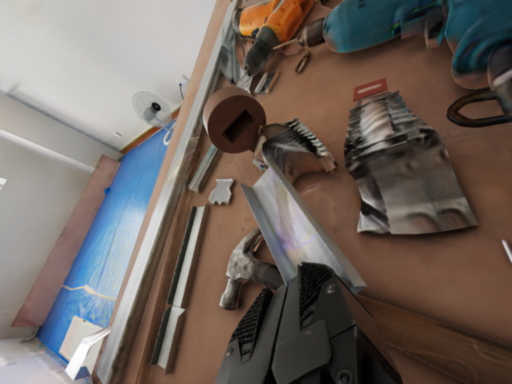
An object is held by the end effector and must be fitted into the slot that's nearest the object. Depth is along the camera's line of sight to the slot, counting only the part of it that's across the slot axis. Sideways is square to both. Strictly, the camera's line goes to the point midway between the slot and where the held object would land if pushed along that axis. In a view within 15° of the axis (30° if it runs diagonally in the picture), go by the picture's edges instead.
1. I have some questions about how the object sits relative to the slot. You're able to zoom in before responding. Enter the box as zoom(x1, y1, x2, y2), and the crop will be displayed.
zoom(160, 90, 370, 300)
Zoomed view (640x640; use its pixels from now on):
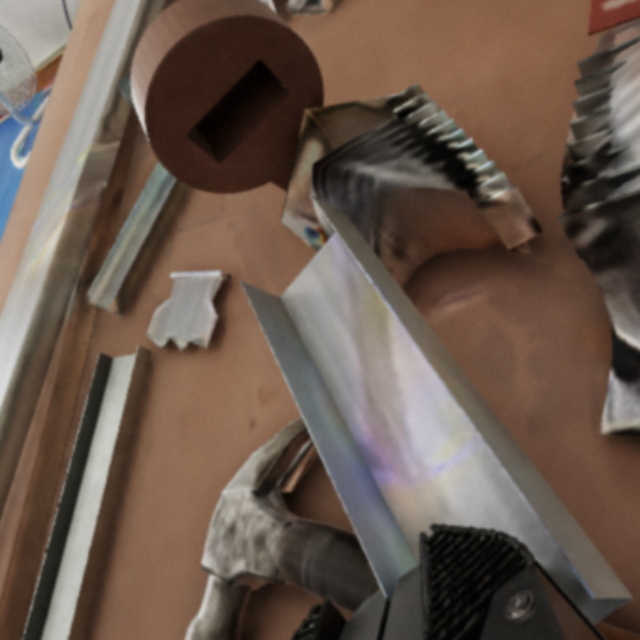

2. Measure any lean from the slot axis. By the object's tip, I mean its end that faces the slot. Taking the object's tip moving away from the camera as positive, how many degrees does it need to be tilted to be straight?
-2°

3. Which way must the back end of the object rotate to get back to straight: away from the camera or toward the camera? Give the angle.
Away from the camera, 2°

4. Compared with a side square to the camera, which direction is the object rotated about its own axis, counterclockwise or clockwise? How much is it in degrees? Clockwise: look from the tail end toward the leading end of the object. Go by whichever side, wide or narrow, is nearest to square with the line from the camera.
25° counterclockwise

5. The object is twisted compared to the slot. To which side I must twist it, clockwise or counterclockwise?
Clockwise

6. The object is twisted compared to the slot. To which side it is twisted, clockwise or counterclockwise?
Counterclockwise

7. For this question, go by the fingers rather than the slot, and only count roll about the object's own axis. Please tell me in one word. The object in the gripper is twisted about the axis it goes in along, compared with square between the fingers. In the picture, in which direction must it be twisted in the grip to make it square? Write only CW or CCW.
CW

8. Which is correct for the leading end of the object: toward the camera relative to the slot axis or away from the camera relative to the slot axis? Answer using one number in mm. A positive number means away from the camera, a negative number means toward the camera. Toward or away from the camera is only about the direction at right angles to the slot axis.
20

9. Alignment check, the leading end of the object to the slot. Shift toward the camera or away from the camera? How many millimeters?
20 mm toward
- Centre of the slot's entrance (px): (238, 114)
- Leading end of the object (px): (294, 249)
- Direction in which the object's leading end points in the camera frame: [-0.34, -0.64, 0.69]
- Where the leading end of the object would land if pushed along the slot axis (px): (241, 159)
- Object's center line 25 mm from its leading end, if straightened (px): (319, 292)
